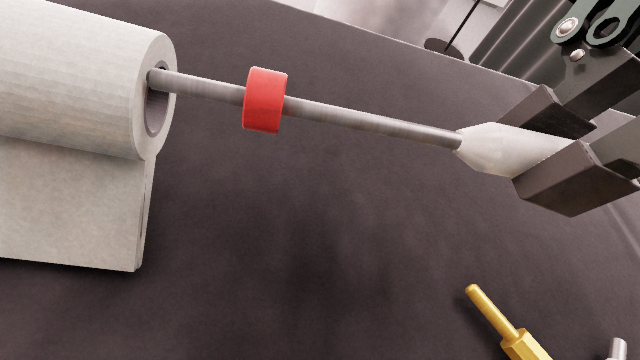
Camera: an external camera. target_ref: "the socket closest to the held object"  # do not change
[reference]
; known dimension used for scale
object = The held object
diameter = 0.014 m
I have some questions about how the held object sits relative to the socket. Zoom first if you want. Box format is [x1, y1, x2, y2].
[40, 0, 360, 320]
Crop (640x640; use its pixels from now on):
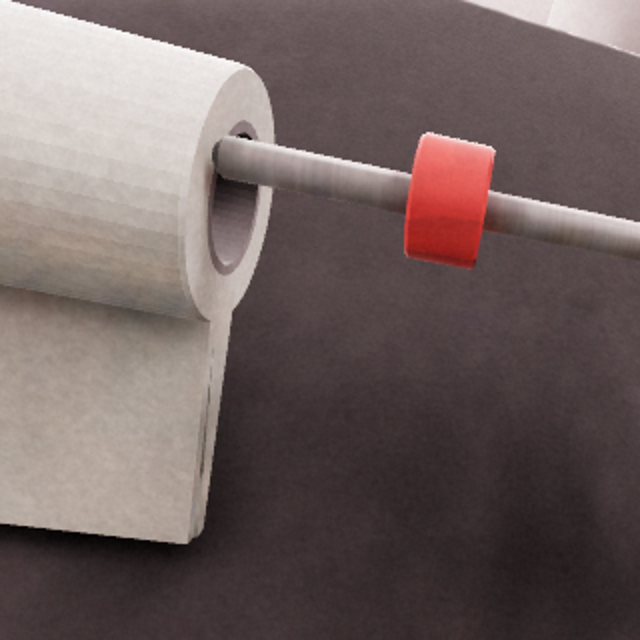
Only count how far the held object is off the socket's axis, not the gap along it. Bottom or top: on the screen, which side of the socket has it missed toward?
top
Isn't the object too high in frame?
Yes
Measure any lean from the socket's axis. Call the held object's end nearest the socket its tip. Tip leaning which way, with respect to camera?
Away from the camera.
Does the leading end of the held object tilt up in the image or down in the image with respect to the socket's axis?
down
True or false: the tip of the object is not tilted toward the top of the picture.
True
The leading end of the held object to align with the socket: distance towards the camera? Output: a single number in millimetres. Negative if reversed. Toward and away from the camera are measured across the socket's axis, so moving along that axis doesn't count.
-9.6
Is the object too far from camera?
No
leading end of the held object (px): (217, 155)
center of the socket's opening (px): (237, 200)
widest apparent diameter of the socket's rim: 133 px
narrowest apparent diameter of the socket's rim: 43 px
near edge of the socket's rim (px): (213, 196)
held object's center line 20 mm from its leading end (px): (405, 194)
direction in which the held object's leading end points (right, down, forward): [-0.97, -0.16, -0.17]
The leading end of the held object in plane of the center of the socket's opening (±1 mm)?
yes
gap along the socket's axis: 0.3 mm
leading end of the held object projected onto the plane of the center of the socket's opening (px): (214, 154)
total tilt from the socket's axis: 3 degrees
